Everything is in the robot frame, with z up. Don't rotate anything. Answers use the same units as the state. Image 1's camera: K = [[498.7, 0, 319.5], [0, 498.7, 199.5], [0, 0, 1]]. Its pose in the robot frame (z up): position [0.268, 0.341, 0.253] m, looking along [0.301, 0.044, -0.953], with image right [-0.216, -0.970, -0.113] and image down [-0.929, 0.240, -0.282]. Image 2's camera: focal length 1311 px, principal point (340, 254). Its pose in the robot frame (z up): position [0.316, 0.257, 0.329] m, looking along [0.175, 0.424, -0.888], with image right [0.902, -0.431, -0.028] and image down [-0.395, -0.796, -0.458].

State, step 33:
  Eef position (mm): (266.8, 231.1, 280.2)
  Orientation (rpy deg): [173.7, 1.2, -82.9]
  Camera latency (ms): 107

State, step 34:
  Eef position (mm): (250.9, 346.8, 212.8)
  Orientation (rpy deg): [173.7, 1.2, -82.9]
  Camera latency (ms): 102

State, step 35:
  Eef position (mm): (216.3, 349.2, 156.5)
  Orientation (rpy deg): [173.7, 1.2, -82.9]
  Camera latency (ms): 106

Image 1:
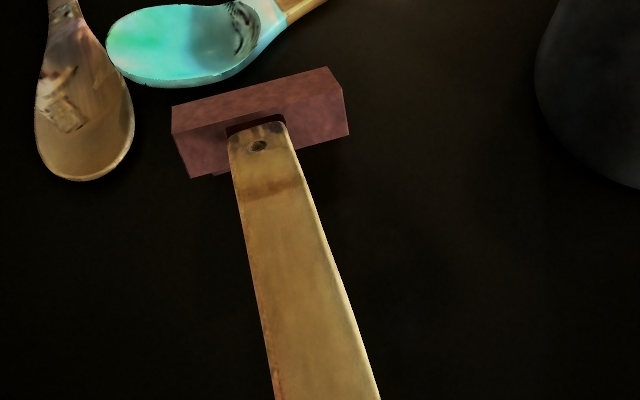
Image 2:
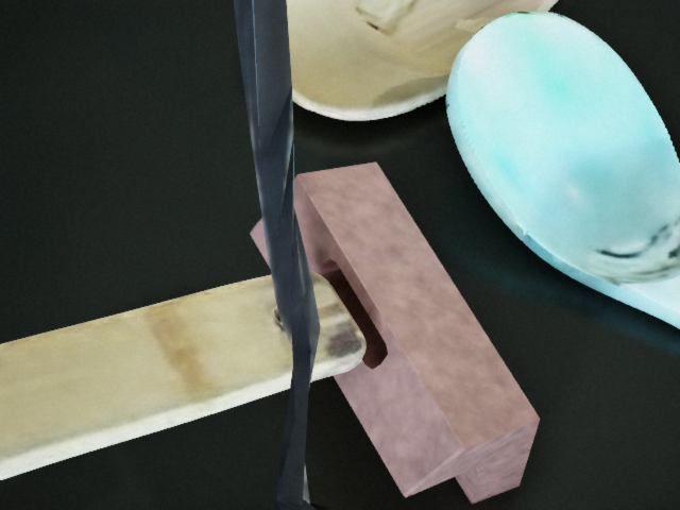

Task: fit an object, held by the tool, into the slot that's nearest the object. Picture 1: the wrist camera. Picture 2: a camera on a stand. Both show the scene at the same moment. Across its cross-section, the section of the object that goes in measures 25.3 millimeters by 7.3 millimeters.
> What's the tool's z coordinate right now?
156.5
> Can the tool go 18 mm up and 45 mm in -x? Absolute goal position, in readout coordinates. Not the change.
(171.3, 349.2, 174.5)
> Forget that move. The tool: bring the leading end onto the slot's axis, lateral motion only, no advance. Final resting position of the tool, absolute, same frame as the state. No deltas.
(216.0, 349.3, 156.1)
